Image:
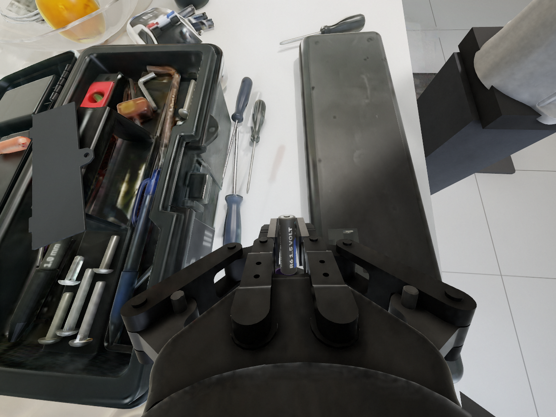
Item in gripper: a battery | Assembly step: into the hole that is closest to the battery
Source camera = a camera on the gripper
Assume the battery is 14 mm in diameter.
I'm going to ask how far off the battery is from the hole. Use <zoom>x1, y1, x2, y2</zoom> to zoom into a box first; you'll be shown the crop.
<zoom>240, 210, 340, 310</zoom>
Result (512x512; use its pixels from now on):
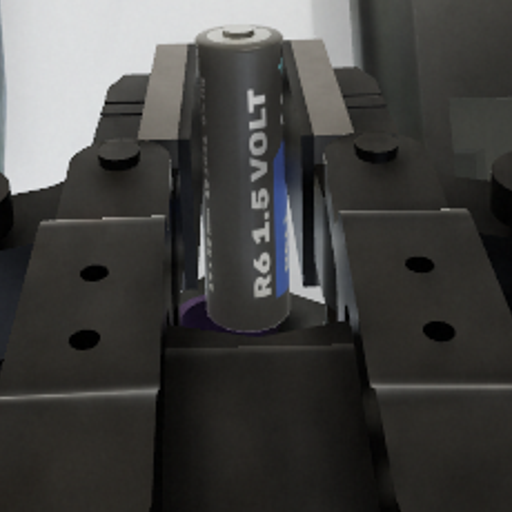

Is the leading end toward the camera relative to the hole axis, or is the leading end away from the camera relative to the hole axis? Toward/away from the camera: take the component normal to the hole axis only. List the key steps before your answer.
Leading end at (248, 311), hole at (225, 320)
Gap along the axis ≈ 1.0 mm
Pushed straight in, it lands at (248, 316)
Its miss has a component of 3.3 px away from the camera
Scale that way ≈ 3.25 px/mm
Offset = 3.3 / 3.25 = 1.0 mm
Answer: Away

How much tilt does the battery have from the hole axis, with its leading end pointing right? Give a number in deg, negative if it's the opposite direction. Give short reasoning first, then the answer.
Leading end at (248, 311)
30 mm back along its center line: (242, 144)
If it were straight, that would be at (244, 144)
The difference has a component of 1.6 px left
At about 6.21 px/mm, that's 1.6 / 6.21 = 0.3 mm
Its back end leans asin(0.3 / 30) = 1° that way, so its leading end points right
Answer: 1

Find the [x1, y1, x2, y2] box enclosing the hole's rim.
[181, 297, 270, 345]

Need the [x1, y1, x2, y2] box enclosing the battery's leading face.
[206, 289, 289, 334]

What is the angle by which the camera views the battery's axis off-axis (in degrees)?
59°

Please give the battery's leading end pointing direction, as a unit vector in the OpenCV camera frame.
[0.04, 0.97, 0.23]

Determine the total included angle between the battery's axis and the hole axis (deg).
1°
